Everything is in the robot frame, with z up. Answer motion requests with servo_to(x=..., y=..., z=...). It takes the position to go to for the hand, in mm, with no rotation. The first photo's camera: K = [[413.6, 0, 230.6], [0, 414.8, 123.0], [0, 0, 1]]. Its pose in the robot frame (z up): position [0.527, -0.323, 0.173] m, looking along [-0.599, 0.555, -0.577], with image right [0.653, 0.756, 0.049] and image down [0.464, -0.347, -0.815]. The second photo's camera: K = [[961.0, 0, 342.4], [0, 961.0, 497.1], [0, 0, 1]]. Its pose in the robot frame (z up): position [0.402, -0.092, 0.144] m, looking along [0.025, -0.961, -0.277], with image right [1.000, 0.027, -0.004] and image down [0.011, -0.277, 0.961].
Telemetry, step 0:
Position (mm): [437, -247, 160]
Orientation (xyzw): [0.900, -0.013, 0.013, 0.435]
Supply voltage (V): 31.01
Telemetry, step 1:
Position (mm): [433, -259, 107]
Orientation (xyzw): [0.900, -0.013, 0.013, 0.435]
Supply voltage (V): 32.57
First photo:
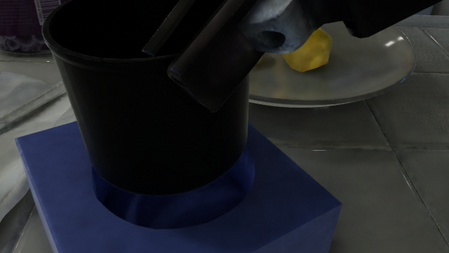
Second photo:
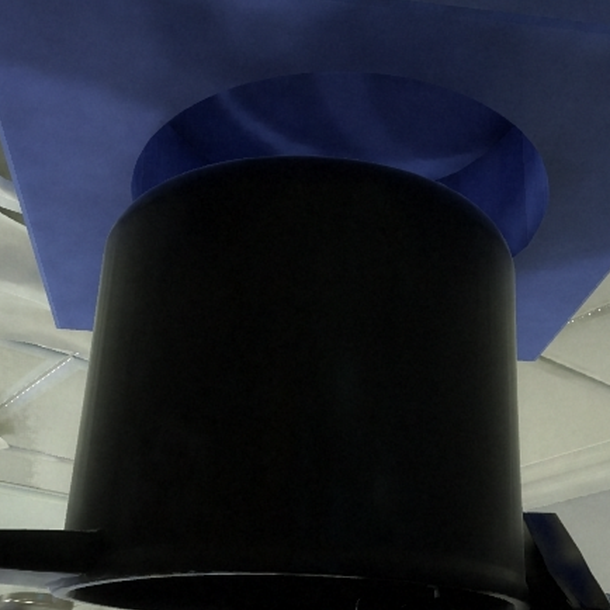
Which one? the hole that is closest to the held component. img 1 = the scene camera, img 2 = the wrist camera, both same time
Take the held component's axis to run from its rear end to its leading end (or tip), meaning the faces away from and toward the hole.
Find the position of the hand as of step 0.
[437, -247, 160]
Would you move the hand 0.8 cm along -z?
servo_to(x=433, y=-259, z=99)
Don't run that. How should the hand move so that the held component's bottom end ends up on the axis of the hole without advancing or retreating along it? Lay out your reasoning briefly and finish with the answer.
Now at [433, -259, 107]
Move by [5, -1, 0]
x: 433 + 5 = 438
y: -259 - 1 = -260
z: 107 + 0 = 107
Answer: servo_to(x=438, y=-260, z=107)
